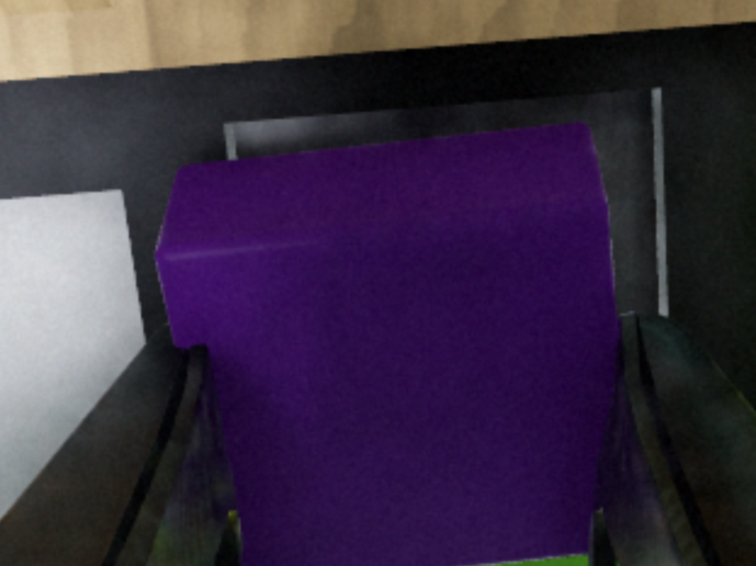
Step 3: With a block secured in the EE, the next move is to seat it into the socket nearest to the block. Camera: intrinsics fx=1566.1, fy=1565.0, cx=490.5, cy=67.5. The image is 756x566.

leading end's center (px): (406, 311)
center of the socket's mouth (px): (458, 301)
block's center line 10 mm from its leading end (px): (407, 401)
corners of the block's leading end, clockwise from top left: (174, 161), (589, 116), (614, 445), (243, 486)
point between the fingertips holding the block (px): (407, 402)
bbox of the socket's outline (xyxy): [221, 86, 674, 500]
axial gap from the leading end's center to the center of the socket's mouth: 2 mm
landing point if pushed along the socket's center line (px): (406, 296)
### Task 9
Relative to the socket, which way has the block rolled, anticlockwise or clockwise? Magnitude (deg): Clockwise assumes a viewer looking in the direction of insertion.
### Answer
2 deg anticlockwise
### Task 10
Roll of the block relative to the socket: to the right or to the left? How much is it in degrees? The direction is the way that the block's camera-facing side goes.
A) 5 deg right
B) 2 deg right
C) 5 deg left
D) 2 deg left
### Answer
D
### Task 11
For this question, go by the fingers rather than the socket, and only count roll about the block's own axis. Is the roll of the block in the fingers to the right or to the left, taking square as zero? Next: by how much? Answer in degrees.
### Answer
6 deg left
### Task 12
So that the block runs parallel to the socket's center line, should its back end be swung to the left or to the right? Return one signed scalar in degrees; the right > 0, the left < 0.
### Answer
1
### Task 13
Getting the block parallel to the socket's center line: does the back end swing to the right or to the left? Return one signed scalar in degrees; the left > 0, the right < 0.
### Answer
-1
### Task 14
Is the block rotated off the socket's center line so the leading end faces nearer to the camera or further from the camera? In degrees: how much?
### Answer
7 deg nearer
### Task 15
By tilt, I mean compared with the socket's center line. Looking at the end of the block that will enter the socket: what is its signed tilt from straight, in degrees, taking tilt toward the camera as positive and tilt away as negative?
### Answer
7°
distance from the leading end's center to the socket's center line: 4 mm
